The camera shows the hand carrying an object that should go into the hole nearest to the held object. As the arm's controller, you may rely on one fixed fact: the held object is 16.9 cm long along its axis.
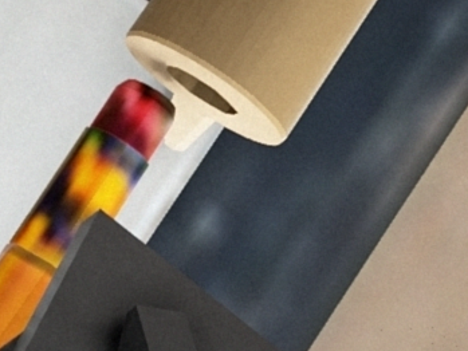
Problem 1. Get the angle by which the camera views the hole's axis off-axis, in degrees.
77.9°
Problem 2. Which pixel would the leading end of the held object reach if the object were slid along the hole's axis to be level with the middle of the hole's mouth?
(168, 71)
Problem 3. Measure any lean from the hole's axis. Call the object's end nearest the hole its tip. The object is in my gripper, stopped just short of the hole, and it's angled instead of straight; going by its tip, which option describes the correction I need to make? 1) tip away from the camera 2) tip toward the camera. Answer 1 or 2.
2
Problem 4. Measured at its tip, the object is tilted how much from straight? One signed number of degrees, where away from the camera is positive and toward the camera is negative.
+5.8°
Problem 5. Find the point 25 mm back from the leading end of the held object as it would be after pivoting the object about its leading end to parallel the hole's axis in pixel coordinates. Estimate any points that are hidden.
(24, 280)
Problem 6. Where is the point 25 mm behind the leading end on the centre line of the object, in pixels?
(25, 278)
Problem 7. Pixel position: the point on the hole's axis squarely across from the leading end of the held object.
(186, 113)
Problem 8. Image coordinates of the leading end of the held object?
(153, 94)
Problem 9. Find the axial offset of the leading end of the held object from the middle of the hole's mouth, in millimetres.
3.1 mm
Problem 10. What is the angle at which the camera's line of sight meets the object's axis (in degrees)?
73.4°
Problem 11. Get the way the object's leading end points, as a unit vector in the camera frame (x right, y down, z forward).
[0.57, -0.77, 0.30]
